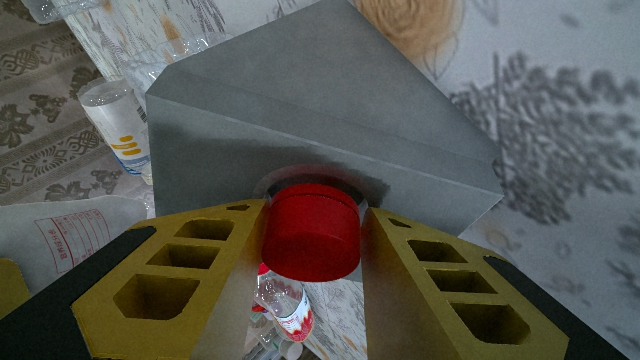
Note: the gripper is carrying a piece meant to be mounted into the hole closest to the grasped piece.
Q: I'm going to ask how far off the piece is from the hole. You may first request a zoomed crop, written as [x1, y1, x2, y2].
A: [210, 100, 440, 330]
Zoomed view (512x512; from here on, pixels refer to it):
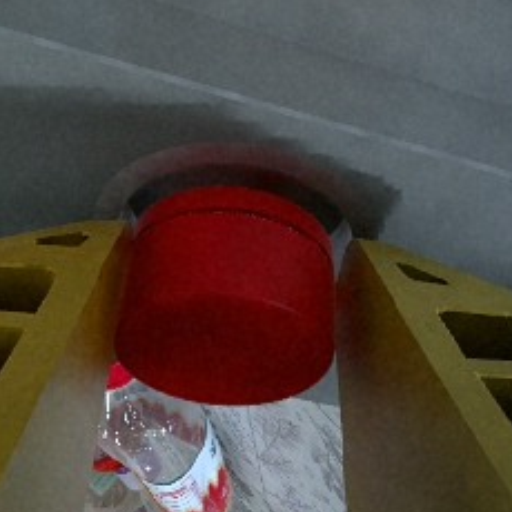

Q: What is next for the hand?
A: It's lined up and straight, so push it straight in.
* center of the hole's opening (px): [232, 247]
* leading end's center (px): [230, 254]
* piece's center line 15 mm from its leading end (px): [221, 345]
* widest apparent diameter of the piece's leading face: 203 px
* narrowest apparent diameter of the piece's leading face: 125 px
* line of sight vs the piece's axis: 52.9°
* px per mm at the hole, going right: 6.8
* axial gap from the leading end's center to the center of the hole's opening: 1.2 mm
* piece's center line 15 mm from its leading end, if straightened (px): [222, 345]
